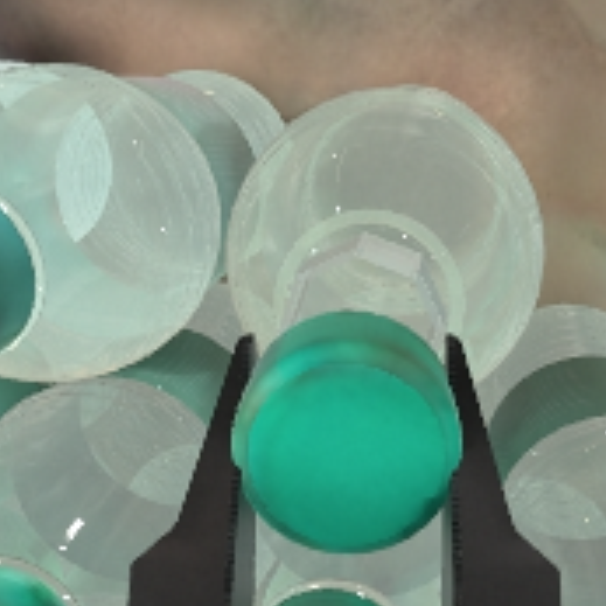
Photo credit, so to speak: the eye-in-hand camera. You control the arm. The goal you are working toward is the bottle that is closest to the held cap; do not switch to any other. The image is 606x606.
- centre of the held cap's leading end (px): (349, 411)
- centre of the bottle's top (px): (360, 333)
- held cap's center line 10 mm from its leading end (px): (347, 436)
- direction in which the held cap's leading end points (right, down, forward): [0.04, -0.39, 0.92]
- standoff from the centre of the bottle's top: 7.0 mm
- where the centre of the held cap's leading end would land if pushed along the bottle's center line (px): (353, 396)

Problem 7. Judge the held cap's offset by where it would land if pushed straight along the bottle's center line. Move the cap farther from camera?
No

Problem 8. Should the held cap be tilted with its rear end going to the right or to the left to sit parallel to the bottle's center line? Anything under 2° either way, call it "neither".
left

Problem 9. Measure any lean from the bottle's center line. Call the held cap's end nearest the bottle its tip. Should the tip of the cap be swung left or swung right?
It should be swung right.
